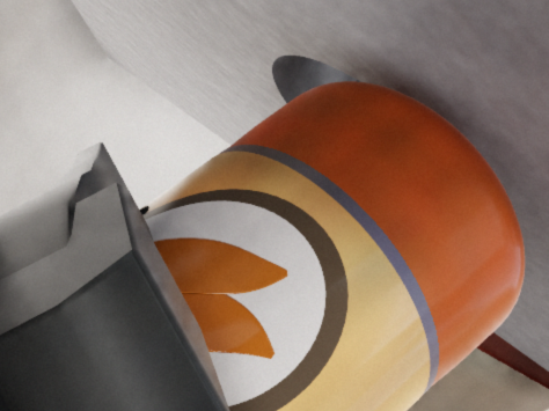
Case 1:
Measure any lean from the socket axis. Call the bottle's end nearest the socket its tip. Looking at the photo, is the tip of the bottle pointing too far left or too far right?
It's pointing too far right.
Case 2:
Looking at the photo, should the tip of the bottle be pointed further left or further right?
It should be pointed further left.
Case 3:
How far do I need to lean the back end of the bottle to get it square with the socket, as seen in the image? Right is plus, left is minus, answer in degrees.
9.5°
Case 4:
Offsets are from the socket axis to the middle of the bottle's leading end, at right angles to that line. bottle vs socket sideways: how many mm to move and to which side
7 mm, left
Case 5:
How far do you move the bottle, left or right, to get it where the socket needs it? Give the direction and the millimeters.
7 mm left
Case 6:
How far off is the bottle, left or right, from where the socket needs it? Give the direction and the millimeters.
7 mm right
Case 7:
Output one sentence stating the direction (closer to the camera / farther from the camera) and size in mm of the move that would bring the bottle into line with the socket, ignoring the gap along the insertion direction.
Move it 14 mm farther from the camera.
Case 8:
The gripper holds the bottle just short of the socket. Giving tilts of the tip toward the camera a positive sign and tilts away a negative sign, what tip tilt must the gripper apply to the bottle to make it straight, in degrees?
+19.9°
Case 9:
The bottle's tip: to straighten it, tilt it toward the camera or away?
Toward, by 19.9°.
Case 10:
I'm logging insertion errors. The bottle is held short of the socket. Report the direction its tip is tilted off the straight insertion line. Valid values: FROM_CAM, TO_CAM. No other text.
FROM_CAM
